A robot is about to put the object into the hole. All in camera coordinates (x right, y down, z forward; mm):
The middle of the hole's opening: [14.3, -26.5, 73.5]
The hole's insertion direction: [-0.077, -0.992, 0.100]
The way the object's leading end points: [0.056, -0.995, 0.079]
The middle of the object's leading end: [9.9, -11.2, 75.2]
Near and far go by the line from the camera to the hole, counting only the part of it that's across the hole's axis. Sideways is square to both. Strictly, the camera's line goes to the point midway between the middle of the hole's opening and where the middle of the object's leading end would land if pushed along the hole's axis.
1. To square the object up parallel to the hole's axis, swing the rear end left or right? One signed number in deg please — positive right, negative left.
8
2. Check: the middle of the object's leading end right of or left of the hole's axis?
Left
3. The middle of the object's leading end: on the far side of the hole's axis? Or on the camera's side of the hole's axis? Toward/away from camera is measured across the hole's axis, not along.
Far side
